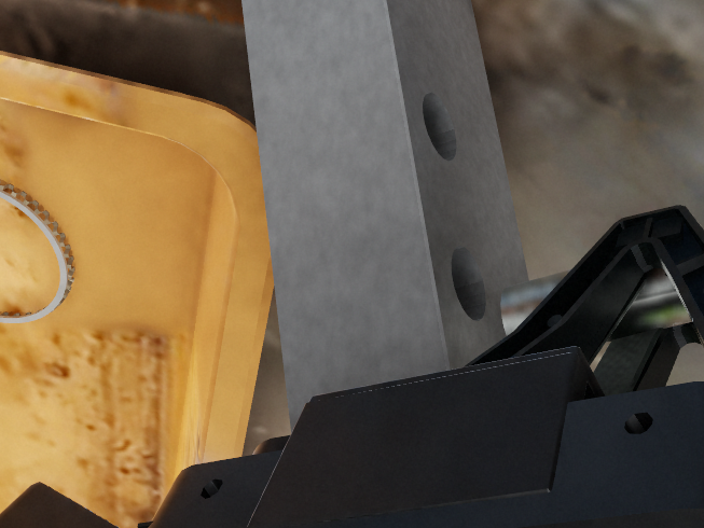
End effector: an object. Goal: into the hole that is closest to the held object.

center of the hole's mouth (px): (468, 283)
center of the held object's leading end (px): (516, 323)
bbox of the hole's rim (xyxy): [451, 245, 485, 321]
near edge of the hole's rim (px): (453, 286)
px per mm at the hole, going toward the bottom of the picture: 5.3
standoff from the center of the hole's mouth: 8.1 mm
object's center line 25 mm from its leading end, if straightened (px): (644, 292)
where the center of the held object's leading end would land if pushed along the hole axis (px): (477, 333)
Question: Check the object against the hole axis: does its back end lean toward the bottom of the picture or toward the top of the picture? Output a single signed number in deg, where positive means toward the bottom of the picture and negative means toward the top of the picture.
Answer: 0
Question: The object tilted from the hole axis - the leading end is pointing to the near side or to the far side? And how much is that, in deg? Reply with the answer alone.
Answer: near side, 1 degree
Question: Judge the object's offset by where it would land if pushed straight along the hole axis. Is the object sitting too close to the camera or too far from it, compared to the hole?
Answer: Too close
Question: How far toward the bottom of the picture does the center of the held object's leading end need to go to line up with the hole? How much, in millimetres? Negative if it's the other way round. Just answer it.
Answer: -9.5
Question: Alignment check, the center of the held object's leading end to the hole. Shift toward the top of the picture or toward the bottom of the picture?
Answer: up
